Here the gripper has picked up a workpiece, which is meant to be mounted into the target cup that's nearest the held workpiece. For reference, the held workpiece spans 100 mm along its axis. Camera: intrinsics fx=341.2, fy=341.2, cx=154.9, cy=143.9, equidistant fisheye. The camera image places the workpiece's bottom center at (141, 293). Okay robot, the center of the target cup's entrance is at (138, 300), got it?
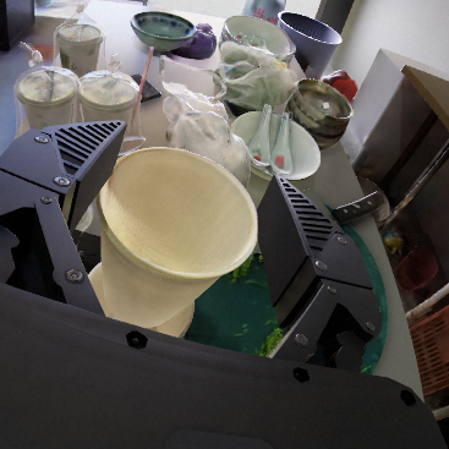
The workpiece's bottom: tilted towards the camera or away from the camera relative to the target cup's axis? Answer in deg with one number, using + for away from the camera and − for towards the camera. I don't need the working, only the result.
-5
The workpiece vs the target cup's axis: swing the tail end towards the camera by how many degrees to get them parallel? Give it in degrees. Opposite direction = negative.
+5
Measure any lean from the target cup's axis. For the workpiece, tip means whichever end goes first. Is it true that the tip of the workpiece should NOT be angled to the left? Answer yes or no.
yes
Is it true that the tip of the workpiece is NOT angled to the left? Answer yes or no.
no
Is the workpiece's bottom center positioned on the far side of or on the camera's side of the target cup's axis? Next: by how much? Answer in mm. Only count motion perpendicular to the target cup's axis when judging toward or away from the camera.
far side, 4.0 mm
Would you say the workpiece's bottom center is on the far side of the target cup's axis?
yes
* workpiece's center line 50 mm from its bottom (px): (158, 257)
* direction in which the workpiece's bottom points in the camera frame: [-0.22, 0.76, 0.62]
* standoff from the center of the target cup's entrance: 3.9 mm
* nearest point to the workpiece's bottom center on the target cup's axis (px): (138, 298)
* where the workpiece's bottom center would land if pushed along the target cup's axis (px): (140, 295)
